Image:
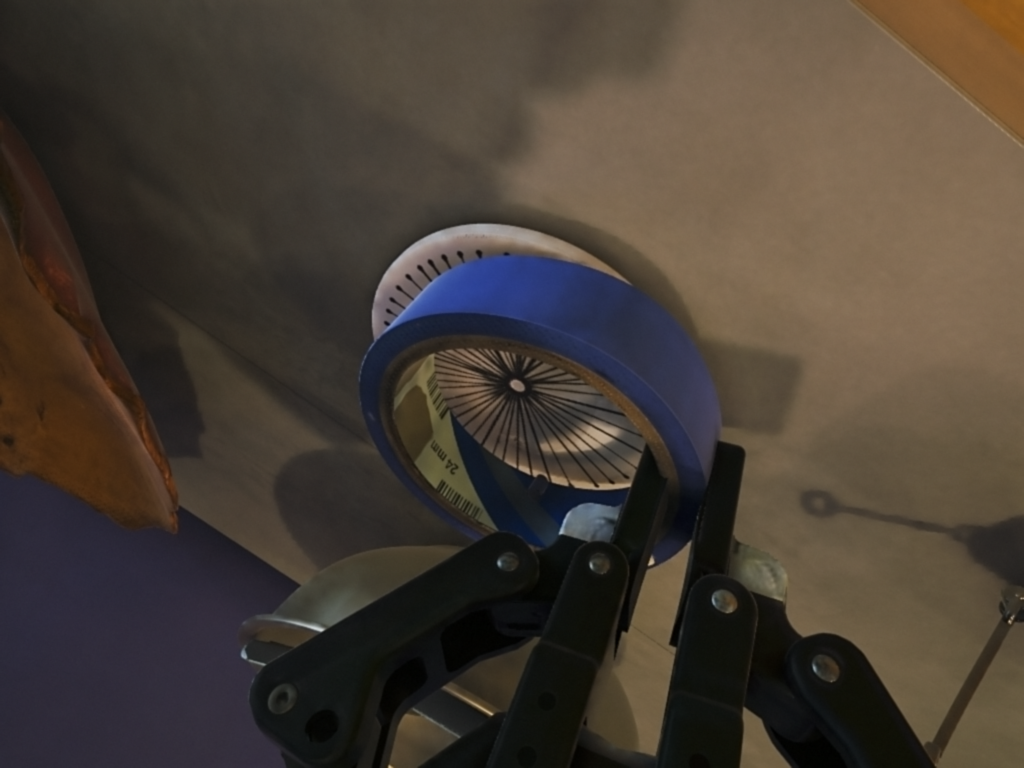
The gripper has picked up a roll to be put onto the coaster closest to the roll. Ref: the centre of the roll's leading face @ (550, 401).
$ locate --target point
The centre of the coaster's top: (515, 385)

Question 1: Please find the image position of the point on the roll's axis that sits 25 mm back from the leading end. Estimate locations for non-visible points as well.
(517, 464)
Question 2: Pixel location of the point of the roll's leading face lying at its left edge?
(405, 319)
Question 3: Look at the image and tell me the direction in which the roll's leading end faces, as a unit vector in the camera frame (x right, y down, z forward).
[0.38, -0.63, 0.67]
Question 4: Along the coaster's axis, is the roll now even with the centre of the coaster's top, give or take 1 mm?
No
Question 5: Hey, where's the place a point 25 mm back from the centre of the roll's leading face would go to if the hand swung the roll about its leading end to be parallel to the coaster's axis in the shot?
(516, 466)
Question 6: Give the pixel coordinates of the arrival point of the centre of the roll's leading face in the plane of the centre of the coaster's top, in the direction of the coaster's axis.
(562, 379)
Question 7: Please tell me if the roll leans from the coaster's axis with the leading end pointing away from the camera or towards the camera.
Away
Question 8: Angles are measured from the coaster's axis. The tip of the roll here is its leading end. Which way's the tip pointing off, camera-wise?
Away from the camera.
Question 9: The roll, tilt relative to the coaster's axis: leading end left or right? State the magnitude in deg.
0°
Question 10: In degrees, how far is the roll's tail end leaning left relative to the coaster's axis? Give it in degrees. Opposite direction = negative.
0
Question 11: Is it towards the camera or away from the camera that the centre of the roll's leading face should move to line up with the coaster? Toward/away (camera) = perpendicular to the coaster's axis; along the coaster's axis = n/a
Away
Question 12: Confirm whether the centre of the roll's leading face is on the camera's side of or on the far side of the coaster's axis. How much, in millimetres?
Camera's side, 13.0 mm
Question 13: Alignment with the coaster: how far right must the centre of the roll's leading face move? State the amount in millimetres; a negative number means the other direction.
-11.4
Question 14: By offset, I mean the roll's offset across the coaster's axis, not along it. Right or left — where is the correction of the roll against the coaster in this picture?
Left
